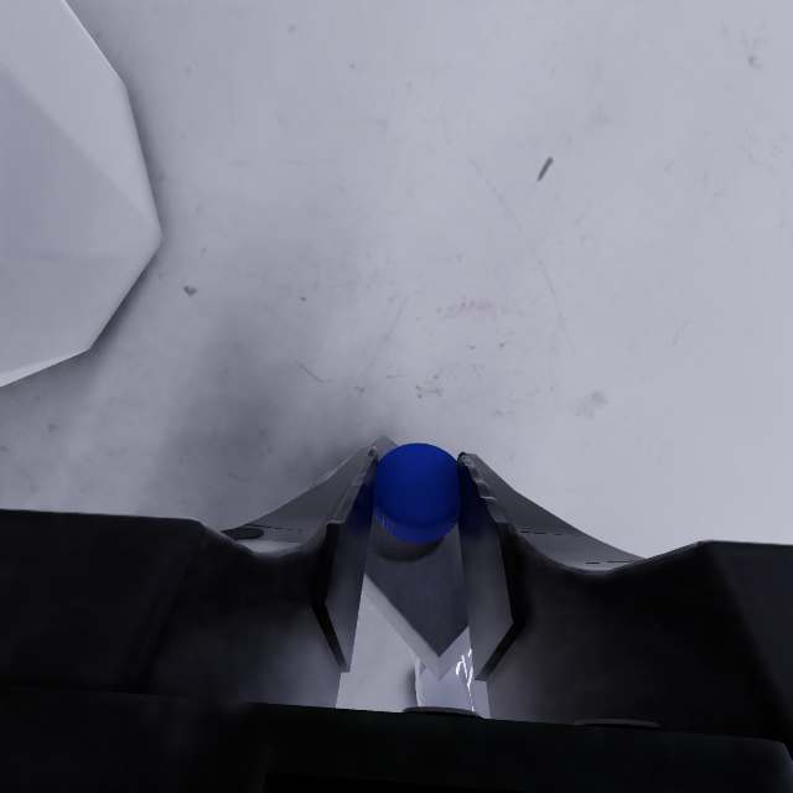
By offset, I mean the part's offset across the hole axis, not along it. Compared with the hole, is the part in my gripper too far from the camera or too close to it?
It's too close to the camera.

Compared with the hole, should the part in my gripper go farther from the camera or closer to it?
It should go farther from the camera.

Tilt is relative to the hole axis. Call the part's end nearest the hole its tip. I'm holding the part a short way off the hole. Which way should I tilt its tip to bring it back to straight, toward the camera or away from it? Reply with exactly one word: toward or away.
toward

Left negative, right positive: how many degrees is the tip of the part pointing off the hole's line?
-3°

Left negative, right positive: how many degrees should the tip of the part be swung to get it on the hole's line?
3°

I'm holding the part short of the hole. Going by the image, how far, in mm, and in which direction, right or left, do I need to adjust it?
6 mm, left

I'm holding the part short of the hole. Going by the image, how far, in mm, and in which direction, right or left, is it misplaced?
6 mm, right
